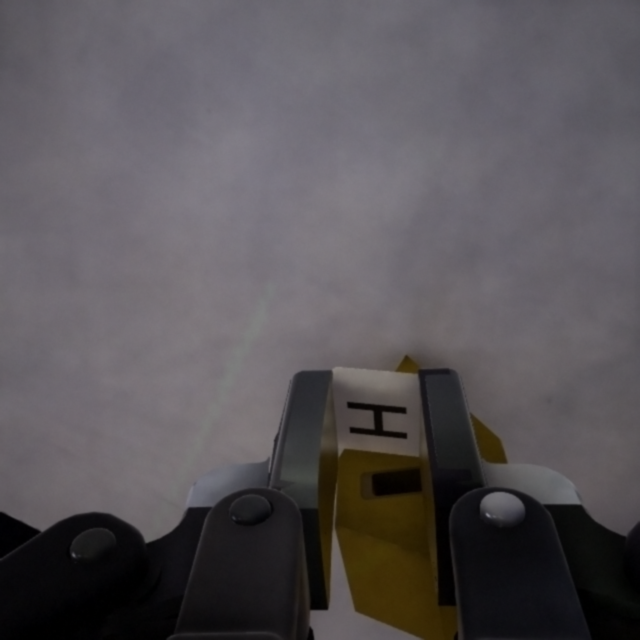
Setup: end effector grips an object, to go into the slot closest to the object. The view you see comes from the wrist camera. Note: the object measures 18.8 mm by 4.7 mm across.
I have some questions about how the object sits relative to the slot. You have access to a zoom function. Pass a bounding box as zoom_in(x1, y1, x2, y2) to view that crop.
zoom_in(230, 330, 500, 600)
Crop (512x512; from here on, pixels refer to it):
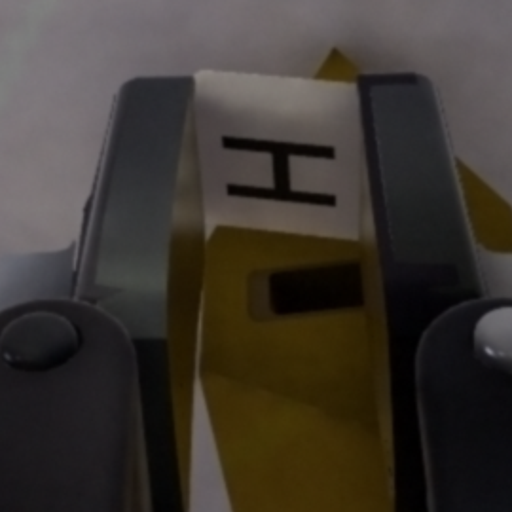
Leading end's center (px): [289, 218]
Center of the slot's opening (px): [363, 283]
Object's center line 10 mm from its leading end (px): [285, 154]
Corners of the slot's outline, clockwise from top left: [268, 273], [455, 251], [464, 294], [269, 316]
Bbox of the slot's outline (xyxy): [268, 251, 464, 316]
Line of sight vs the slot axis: 49 degrees
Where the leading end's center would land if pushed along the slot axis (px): [305, 305]

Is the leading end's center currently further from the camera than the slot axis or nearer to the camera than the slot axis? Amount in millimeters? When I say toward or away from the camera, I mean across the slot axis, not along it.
Nearer, 2.1 mm

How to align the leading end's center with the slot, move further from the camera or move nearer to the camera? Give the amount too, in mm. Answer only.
Further, 2.1 mm

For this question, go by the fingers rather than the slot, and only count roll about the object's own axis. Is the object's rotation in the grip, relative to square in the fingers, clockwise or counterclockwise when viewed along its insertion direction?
Clockwise

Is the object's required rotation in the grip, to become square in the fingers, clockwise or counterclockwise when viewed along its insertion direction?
Counterclockwise

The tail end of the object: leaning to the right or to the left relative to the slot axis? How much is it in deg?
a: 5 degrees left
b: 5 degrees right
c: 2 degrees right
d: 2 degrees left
b

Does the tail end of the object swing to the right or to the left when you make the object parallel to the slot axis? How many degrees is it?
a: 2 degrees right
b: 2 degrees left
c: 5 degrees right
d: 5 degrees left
d

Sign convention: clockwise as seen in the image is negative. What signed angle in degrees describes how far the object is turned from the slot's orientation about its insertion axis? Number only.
-11

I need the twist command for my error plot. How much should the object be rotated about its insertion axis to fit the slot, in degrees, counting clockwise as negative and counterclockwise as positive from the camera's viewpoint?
11°

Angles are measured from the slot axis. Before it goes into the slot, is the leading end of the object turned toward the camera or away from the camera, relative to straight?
away

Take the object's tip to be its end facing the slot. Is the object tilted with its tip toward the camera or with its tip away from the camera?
It's tilted 12° with its tip away from the camera.
